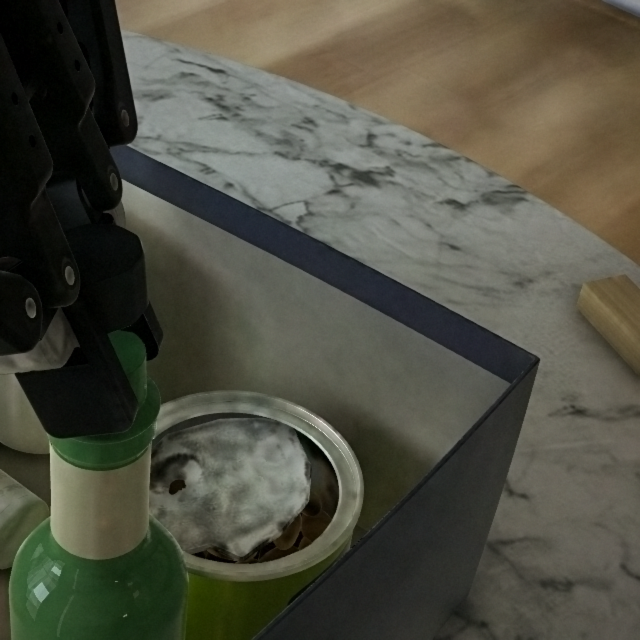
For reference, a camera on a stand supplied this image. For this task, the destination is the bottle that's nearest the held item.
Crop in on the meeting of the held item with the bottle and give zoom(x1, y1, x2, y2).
zoom(0, 170, 250, 420)
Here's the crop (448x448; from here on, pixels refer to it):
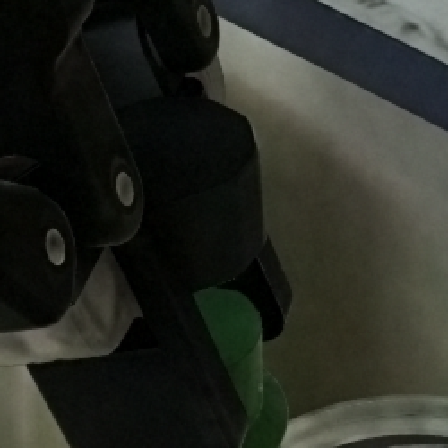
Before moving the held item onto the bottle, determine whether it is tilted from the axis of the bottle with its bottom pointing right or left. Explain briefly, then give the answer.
Bottom at (175, 241)
10 mm back along its center line: (167, 176)
If it were straight, that would be at (175, 177)
The difference has a component of 8.7 px left
At about 8.36 px/mm, that's 8.7 / 8.36 = 1.0 mm
Its top leans asin(1.0 / 10) = 6° that way, so its bottom points right
So: Right
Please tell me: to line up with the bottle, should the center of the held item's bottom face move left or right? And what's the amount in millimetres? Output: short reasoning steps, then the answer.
Bottom at (175, 241), bottle at (183, 324)
Gap along the axis ≈ 14.6 mm
Pushed straight on, it lands at (174, 330)
Its miss has a component of 9.0 px left
Scale that way ≈ 7.91 px/mm
Offset = 9.0 / 7.91 = 1.1 mm
So: 1.1 mm right
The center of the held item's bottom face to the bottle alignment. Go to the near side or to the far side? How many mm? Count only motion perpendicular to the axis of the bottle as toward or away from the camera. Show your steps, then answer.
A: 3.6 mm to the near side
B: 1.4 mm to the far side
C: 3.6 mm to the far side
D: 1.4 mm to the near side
Bottom at (175, 241), bottle at (183, 324)
Gap along the axis ≈ 14.6 mm
Pushed straight on, it lands at (174, 330)
Its miss has a component of 7.0 px to the near side
Scale that way ≈ 5.11 px/mm
Offset = 7.0 / 5.11 = 1.4 mm
So: B
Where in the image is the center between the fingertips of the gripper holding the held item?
(199, 392)
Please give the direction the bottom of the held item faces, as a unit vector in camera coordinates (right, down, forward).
[-0.01, 0.78, 0.62]
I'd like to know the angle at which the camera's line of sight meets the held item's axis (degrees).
53
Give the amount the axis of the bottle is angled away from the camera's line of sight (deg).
49
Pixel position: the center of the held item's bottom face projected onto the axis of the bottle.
(184, 235)
